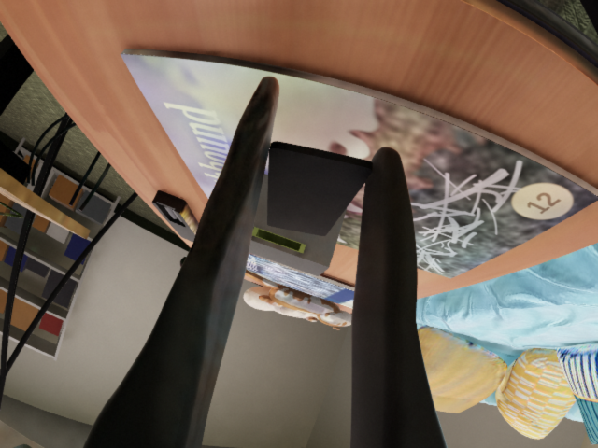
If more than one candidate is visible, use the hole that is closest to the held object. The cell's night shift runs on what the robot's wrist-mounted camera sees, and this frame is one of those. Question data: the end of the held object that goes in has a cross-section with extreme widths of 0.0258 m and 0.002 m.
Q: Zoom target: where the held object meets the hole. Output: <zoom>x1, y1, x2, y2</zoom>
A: <zoom>190, 110, 430, 350</zoom>
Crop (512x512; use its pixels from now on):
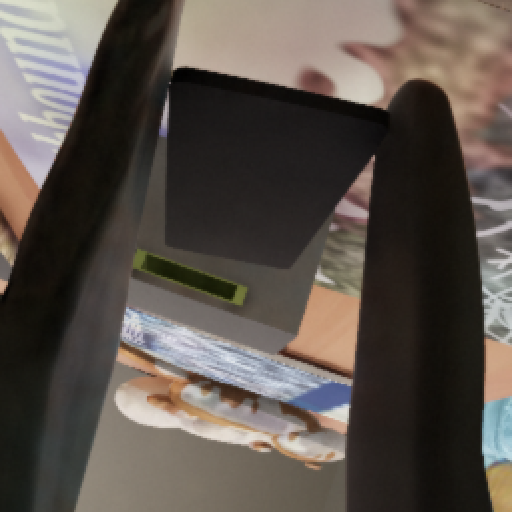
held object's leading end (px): x=228, y=254
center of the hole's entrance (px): x=189, y=277
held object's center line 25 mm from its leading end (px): x=242, y=215
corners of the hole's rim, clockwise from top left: x=147, y=253, x=237, y=285, x=232, y=301, x=141, y=268
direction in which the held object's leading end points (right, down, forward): [-0.10, 0.28, 0.95]
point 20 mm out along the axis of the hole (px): x=193, y=258
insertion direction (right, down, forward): [-0.11, 0.30, 0.95]
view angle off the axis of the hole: 15°
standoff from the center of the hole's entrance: 0.0613 m
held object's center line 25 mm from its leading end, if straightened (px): x=244, y=211
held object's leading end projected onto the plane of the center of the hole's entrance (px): x=206, y=314
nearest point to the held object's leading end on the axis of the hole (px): x=204, y=202
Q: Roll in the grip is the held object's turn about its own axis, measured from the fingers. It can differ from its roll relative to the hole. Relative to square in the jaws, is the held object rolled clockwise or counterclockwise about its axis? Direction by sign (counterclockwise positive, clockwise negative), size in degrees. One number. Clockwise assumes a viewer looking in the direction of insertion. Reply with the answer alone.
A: 0
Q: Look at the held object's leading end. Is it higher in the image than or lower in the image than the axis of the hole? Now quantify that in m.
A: 0.0112 m lower
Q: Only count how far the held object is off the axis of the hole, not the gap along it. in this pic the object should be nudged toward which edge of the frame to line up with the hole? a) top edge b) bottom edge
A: a
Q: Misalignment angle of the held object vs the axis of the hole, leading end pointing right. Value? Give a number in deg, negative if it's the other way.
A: 1
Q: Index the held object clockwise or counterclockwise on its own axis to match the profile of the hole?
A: clockwise
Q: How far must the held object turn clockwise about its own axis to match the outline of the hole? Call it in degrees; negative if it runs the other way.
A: 9
